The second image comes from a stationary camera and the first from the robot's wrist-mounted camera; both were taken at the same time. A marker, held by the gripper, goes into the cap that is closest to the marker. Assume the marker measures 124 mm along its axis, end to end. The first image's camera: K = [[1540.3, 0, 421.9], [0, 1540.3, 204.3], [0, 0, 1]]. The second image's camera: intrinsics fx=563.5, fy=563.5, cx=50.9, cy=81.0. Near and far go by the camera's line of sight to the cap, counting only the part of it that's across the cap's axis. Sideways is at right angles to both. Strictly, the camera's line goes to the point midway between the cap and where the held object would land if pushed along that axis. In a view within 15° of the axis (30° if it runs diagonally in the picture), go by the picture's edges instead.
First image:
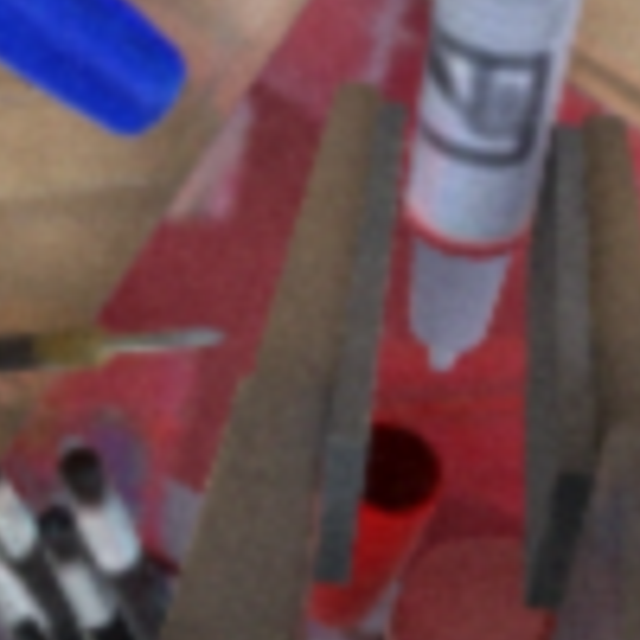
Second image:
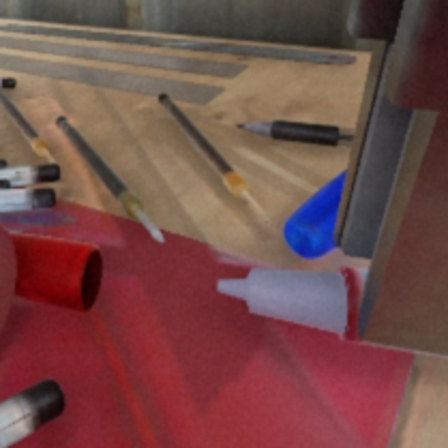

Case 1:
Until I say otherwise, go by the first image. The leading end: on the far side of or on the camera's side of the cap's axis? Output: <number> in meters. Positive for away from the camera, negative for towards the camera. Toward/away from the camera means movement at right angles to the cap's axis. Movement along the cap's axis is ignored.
-0.005
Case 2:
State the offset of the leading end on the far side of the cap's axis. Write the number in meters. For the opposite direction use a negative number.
-0.005
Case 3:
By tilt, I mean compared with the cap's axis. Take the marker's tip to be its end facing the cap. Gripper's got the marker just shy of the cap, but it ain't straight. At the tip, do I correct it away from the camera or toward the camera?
Away
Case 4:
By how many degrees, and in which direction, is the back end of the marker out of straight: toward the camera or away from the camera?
1.9°, away from the camera
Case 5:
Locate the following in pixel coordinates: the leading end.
(440, 364)
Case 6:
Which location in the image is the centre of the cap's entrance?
(388, 467)
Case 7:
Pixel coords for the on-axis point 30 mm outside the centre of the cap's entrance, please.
(448, 332)
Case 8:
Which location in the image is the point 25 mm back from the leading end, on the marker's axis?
(470, 211)
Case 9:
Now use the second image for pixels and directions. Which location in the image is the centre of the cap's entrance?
(92, 278)
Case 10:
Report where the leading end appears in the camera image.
(217, 285)
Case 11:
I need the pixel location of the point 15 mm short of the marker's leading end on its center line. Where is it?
(292, 296)
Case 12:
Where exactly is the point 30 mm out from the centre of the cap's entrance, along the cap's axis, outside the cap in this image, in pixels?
(219, 305)
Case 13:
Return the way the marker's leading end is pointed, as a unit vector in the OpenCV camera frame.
[-0.96, -0.05, 0.28]
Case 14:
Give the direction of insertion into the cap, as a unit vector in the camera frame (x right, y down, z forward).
[-0.90, -0.05, 0.43]
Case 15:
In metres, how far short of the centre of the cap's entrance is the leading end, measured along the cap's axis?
0.030 m
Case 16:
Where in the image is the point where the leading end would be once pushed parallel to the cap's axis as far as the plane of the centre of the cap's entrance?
(90, 260)
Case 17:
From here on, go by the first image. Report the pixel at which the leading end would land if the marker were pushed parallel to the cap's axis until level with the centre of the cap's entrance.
(381, 497)
